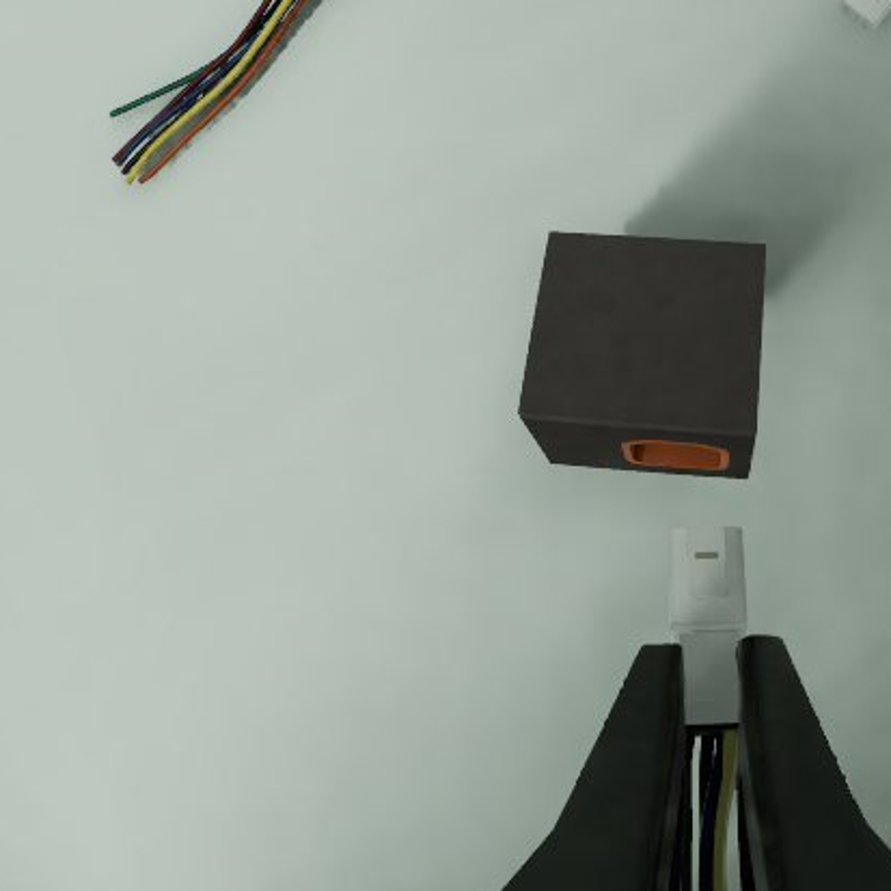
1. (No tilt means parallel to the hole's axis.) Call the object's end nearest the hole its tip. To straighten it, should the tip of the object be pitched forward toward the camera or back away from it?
The tip should be pitched forward toward the camera.
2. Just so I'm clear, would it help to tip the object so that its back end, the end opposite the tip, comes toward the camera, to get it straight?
No
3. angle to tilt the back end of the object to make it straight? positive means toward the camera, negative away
-12°
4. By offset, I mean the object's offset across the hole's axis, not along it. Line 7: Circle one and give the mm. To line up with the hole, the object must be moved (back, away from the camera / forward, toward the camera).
Forward, toward the camera, 6.0 mm
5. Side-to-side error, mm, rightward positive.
4.9 mm
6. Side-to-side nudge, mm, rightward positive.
-4.9 mm
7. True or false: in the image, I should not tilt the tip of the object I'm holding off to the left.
True
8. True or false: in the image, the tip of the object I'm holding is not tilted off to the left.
False
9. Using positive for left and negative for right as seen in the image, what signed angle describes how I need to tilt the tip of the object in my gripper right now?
-6°
